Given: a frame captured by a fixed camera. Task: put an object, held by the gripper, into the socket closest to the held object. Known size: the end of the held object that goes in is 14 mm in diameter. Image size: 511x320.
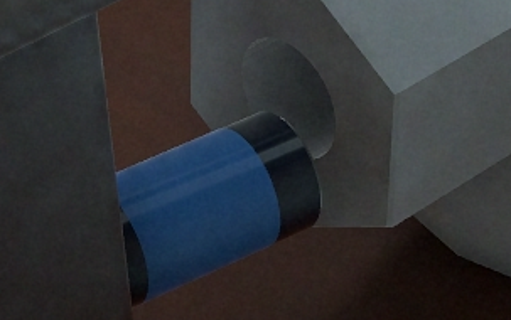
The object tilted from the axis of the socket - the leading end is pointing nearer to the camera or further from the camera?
nearer
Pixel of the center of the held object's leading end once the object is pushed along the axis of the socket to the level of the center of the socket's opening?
(348, 134)
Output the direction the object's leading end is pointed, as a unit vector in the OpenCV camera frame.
[0.80, -0.35, 0.48]
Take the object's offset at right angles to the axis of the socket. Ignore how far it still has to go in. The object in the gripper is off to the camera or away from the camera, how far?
To the camera, 6.8 mm.
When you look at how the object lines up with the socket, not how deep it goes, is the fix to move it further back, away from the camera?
Yes
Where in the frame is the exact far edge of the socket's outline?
(255, 118)
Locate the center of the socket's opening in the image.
(288, 98)
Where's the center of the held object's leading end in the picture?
(298, 163)
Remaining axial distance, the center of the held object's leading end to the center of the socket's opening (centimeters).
0.79 cm
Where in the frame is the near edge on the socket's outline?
(322, 78)
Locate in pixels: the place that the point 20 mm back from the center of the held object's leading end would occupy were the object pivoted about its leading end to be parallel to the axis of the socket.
(166, 240)
